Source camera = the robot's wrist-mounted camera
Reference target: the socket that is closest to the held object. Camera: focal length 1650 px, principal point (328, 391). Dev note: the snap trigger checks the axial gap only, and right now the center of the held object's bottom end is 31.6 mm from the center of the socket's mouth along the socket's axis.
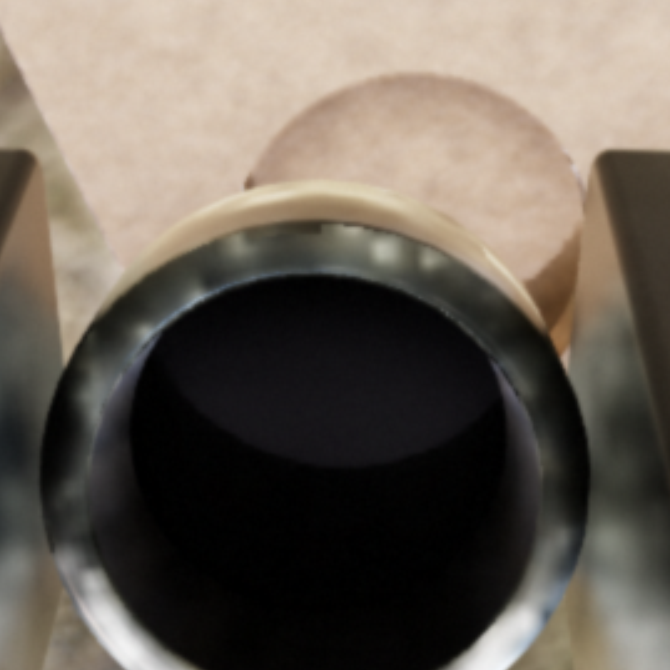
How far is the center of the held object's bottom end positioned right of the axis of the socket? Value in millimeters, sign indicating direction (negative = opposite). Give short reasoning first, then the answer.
Leading end at (319, 419), socket at (412, 257)
Gap along the axis ≈ 31.6 mm
Pushed straight in, it lands at (332, 274)
Its miss has a component of 80.4 px left
Scale that way ≈ 14.86 px/mm
Offset = 80.4 / 14.86 = 5.4 mm
Final answer: -5.4
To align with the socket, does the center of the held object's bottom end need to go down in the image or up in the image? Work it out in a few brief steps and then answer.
Leading end at (319, 419), socket at (412, 257)
Gap along the axis ≈ 31.6 mm
Pushed straight in, it lands at (332, 274)
Its miss has a component of 17.0 px down in the image
Scale that way ≈ 14.53 px/mm
Offset = 17.0 / 14.53 = 1.2 mm
Final answer: Up
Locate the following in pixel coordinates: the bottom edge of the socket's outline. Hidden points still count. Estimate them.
(410, 431)
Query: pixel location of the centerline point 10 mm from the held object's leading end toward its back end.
(314, 490)
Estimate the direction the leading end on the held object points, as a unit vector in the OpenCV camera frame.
[0.01, -0.29, 0.96]
